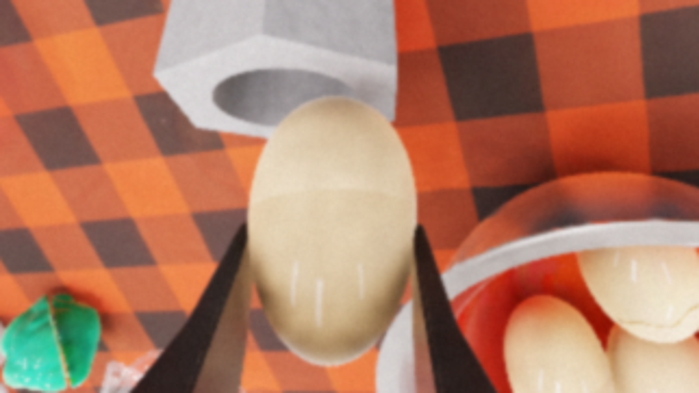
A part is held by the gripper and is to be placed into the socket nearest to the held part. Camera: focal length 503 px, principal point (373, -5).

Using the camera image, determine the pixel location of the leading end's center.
(335, 101)
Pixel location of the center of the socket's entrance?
(286, 101)
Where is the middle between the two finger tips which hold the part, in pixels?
(336, 240)
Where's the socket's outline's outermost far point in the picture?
(287, 127)
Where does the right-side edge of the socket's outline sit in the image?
(357, 103)
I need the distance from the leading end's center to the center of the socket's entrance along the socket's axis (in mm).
3.8 mm
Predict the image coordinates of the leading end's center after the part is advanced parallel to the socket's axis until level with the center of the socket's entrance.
(335, 89)
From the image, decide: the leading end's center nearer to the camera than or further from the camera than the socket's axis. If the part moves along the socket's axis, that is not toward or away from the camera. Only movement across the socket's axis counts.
Nearer
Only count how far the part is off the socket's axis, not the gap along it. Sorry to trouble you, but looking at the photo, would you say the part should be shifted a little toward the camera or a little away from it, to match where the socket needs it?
away
